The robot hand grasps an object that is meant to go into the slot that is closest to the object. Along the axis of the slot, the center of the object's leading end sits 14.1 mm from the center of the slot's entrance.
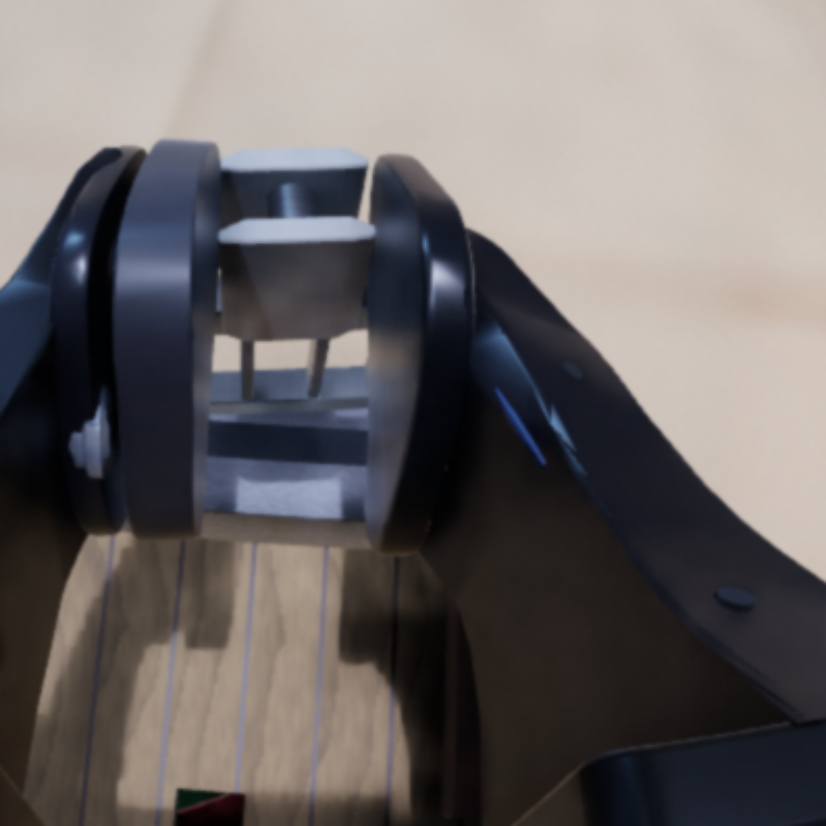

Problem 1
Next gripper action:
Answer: Roll the object 6° clockwise, as seen from its tail end. Shift the object 2 mm right and 2 mm towards the camera. Then guide it straight in.
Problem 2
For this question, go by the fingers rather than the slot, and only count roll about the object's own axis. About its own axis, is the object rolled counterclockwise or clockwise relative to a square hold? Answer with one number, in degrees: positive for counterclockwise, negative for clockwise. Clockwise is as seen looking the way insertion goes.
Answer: +5
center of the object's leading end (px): [278, 404]
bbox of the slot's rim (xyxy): [166, 417, 402, 467]
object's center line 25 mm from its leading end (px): [283, 344]
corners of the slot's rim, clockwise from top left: [171, 417], [402, 432], [402, 467], [166, 452]
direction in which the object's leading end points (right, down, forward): [-0.01, 0.52, 0.85]
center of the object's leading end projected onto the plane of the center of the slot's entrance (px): [276, 431]
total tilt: 0°
